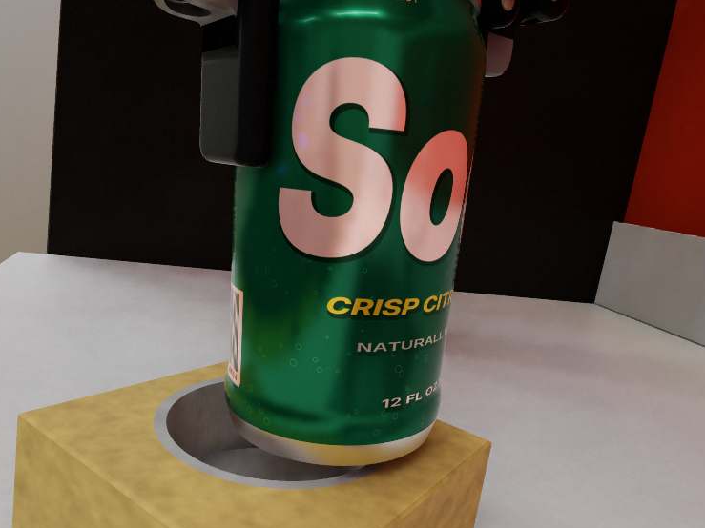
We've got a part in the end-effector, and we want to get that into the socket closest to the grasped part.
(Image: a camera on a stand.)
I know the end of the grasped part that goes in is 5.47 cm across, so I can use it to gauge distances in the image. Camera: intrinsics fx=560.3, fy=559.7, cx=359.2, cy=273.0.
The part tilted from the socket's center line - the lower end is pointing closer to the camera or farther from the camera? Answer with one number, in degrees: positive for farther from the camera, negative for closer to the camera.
0

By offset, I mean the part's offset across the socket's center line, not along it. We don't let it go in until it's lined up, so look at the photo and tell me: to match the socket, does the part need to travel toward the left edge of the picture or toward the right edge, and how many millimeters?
Toward the left edge, 13 mm

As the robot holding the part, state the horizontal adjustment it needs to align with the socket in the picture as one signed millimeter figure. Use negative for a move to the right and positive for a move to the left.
+13 mm

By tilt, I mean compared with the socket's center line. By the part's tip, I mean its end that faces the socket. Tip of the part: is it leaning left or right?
Right.

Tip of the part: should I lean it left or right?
Left.
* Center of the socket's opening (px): (278, 421)
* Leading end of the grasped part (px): (331, 414)
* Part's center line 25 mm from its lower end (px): (339, 322)
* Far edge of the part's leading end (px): (333, 377)
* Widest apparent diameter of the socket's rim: 218 px
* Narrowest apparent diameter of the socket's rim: 100 px
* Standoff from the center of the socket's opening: 4 mm
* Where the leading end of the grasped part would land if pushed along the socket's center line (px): (329, 429)
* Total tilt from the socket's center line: 4°
